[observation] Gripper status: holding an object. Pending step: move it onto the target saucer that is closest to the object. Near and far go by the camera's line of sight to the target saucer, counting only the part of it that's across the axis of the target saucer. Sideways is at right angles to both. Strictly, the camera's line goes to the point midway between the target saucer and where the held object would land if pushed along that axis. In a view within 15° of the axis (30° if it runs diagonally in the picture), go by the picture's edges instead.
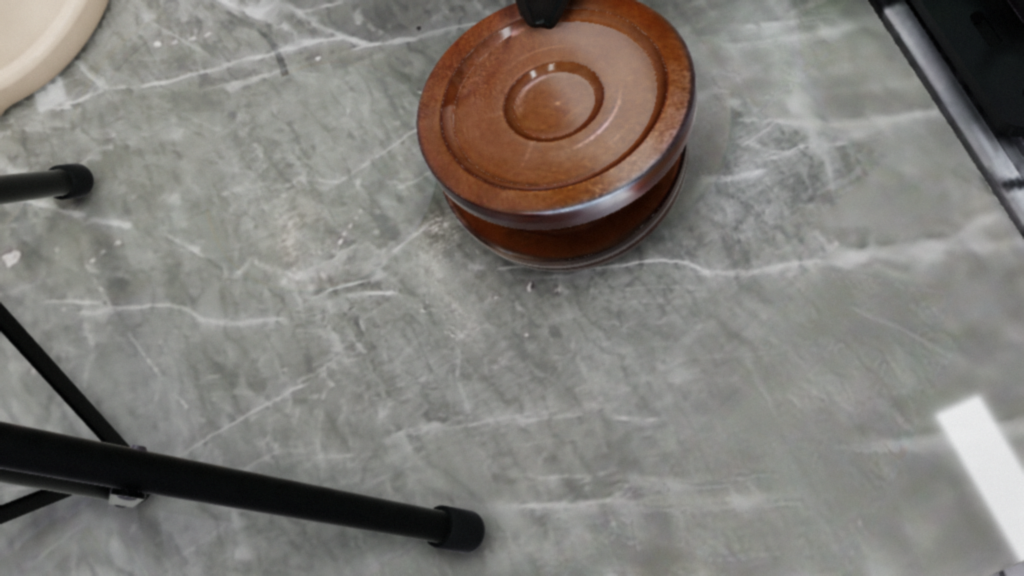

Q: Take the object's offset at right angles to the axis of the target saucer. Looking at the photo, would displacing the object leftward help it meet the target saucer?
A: Yes
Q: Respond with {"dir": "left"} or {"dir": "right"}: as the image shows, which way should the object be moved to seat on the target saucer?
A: {"dir": "left"}
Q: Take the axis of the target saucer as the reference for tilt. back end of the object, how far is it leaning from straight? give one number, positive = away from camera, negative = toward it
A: +12°
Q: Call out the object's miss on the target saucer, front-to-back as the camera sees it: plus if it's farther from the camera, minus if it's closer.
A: -10.0 mm
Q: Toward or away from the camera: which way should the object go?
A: Away from the camera
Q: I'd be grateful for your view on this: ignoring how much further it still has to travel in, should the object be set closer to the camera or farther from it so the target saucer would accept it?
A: farther
